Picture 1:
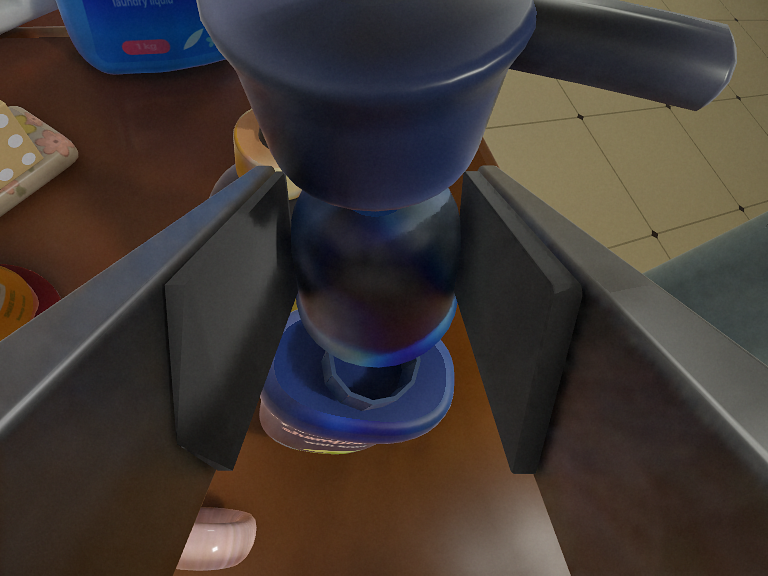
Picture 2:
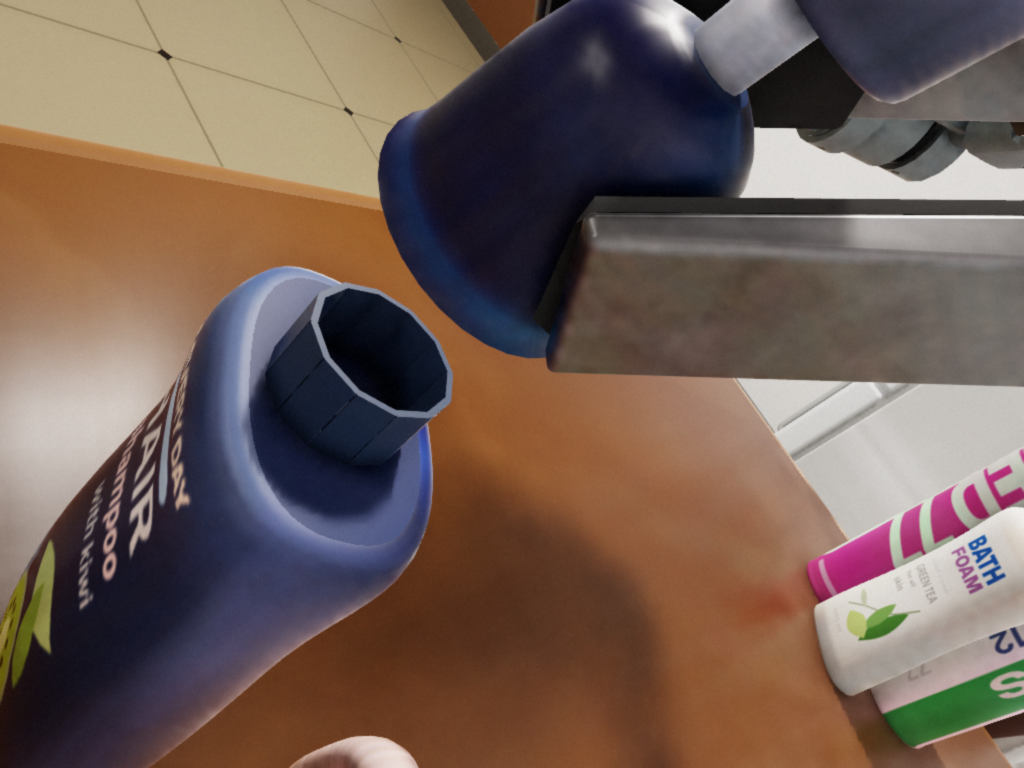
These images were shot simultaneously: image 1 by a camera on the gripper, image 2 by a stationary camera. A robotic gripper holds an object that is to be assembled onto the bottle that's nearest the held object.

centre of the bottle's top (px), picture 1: x=375, y=355
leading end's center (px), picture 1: x=377, y=287
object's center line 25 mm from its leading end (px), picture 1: x=376, y=234
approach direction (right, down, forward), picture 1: [-0.27, 0.39, 0.88]
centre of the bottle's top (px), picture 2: x=386, y=348
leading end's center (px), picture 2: x=496, y=230
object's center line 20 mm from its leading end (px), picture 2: x=594, y=156
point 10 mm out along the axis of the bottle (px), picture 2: x=417, y=315
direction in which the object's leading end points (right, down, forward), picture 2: [-0.66, 0.36, 0.66]
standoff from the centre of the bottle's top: 38.3 mm
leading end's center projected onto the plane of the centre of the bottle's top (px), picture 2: x=358, y=377
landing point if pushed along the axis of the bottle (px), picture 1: x=348, y=331

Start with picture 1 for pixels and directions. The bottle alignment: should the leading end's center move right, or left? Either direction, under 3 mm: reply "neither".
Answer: right

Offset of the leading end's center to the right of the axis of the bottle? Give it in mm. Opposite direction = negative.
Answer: -9.6

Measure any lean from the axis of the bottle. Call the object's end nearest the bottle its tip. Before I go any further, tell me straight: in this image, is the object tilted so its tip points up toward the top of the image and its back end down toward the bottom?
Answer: No

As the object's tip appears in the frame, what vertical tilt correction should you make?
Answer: Tip tilted up

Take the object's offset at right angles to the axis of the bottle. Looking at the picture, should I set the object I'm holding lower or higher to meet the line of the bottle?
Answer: lower

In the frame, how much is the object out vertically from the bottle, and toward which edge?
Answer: 7.7 mm, toward the top edge

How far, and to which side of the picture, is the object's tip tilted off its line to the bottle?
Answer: 15.0° to the right

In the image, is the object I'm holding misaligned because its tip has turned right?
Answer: Yes
